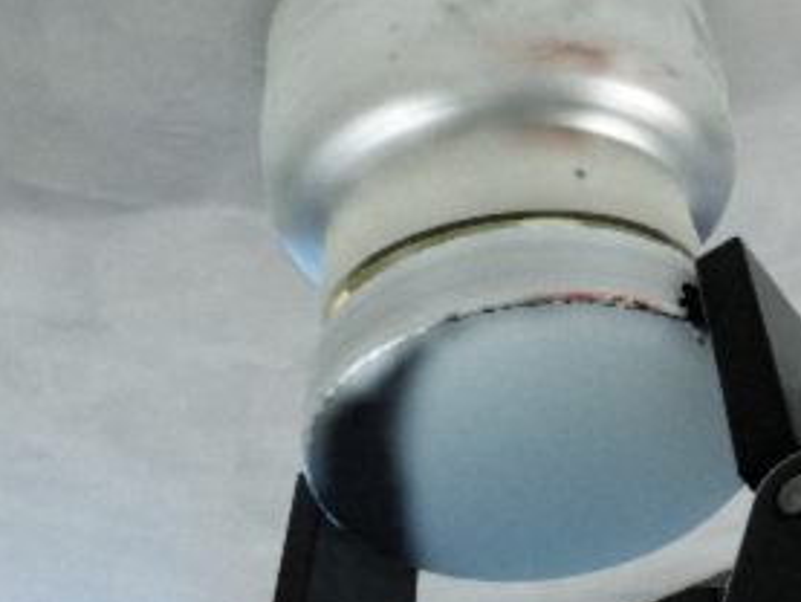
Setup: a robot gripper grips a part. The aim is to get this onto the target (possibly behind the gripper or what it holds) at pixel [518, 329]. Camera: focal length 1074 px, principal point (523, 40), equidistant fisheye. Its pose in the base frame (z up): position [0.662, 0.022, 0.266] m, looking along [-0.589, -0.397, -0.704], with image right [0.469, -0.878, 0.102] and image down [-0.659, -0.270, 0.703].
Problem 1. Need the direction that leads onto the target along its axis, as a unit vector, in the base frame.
[0.00, 0.00, -1.00]

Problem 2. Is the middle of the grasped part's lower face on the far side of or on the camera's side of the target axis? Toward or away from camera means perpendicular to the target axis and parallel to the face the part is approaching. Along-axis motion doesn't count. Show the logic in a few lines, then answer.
Leading end at (531, 393), target at (518, 329)
Gap along the axis ≈ 12.7 mm
Pushed straight on, it lands at (522, 317)
Its miss has a component of 11.0 px towards the camera
Scale that way ≈ 3.3 px/mm
Offset = 11.0 / 3.3 = 3.3 mm
Answer: Camera's side

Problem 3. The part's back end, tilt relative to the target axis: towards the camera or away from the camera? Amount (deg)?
15° towards

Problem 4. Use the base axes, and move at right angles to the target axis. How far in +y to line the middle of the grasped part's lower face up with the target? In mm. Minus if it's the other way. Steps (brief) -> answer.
Move right ≈ -0.8 mm, along [0.52, -0.85, 0.00]
Move away from the camera ≈ 3.3 mm, along [-0.85, -0.52, 0.00]
y: -0.8 × -0.85 + 3.3 × -0.52 = -1.0 mm
Answer: -1.0

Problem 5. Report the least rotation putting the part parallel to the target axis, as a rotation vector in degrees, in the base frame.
[7, -13, 0]
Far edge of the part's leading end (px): (546, 517)
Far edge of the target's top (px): (528, 411)
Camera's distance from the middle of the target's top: 16.4 cm
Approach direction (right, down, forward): [-0.10, -0.70, 0.70]
